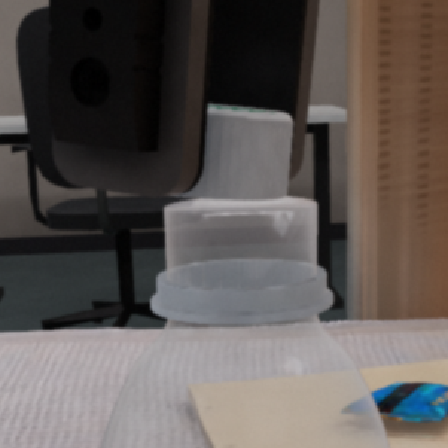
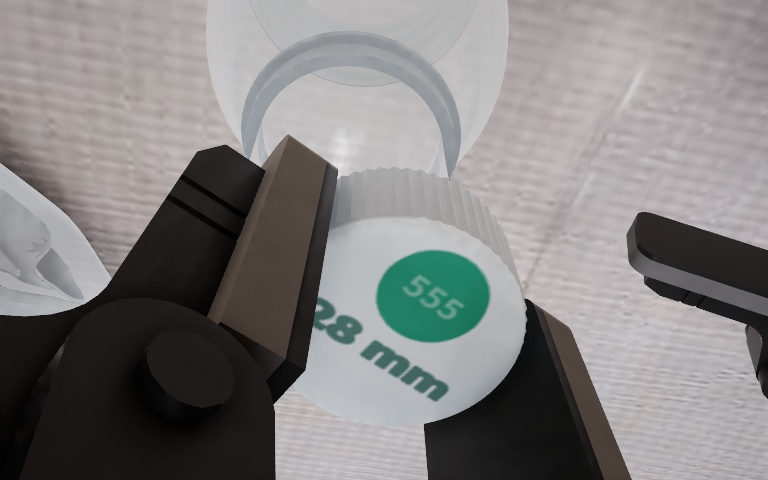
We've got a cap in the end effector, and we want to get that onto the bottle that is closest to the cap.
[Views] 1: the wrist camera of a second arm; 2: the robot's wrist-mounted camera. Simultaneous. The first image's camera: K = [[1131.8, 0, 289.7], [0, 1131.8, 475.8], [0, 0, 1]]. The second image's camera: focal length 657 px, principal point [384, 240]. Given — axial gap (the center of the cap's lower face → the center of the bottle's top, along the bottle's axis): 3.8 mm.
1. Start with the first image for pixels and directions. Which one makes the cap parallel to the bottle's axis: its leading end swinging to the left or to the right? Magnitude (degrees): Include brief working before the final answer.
Leading end at [192, 188]
10 mm back along its center line: [195, 124]
If it were straight, that would be at [188, 124]
The difference has a component of 7.2 px to the right
At about 6.29 px/mm, that's 7.2 / 6.29 = 1.1 mm
Its back end leans asin(1.1 / 10) = 6° that way, so its leading end points to the left
Answer: 6° right

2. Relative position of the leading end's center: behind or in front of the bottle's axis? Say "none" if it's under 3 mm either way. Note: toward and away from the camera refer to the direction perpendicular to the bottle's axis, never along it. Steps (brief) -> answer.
The first image: leading end at [192, 188], bottle at [240, 205]
The second image: leading end at [391, 273], bottle at [347, 199]
Let g be the gap along the axis, d the offset away from the first image's camera, and s the offset to the right in the first image
s ≈ -7.9 mm
In the first image it looks 2.9 mm out along the axis: 0.99 g + 0.12 d = 2.9
In the second image it looks 6.7 mm across the axis (right is positive): -1.0 d + 0.05 s = 6.7
Solving: g = 3.8 mm, d = -7.1 mm
Answer: in front

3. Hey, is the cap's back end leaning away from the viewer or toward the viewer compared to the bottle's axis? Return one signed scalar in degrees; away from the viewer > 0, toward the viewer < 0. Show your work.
If it were straight, the cap would be seen about 84° from end-on
It's seen about 85° from end-on
Its back end leans 85 - 84 = 1° away from the viewer, so its leading end points toward the viewer
Answer: +1
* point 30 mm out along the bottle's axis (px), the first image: [232, 14]
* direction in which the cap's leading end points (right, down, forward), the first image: [-0.09, 0.94, 0.33]
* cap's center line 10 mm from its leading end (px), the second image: [391, 321]
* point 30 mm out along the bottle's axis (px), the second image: [327, 385]
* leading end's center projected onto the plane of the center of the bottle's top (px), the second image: [391, 255]
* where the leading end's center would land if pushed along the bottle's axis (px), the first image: [193, 212]
